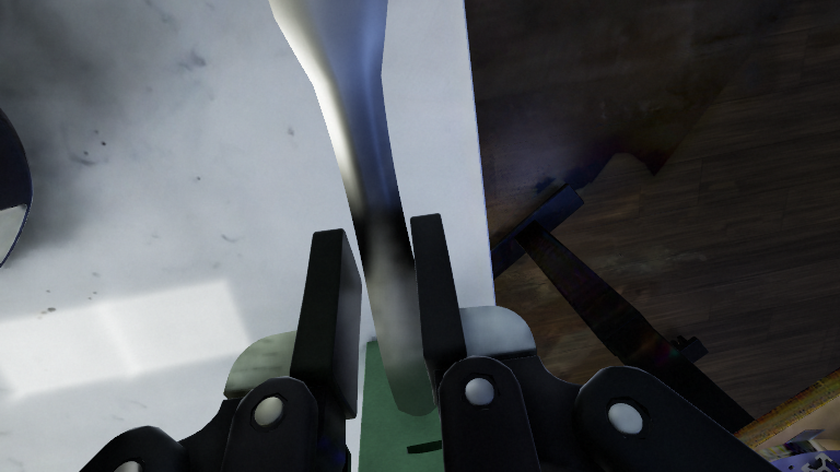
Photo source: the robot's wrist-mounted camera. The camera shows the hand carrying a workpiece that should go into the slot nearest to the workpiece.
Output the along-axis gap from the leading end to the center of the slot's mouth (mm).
19.2 mm
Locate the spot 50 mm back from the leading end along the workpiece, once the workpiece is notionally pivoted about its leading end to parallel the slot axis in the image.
(398, 297)
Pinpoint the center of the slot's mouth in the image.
(429, 447)
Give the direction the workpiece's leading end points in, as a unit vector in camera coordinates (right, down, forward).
[0.12, 0.79, 0.60]
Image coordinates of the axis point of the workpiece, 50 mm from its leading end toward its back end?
(401, 325)
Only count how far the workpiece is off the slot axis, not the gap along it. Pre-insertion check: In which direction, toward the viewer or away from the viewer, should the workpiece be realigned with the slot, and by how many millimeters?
Away from the viewer, 1.1 mm
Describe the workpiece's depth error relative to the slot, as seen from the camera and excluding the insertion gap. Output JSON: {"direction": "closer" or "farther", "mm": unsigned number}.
{"direction": "closer", "mm": 1.1}
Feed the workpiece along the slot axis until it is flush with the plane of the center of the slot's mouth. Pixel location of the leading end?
(429, 449)
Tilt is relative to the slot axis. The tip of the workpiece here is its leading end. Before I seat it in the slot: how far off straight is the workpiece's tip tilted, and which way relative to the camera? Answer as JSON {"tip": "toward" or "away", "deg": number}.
{"tip": "away", "deg": 15}
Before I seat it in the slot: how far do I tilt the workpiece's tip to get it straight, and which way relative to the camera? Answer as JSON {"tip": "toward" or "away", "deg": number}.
{"tip": "toward", "deg": 15}
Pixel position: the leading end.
(421, 412)
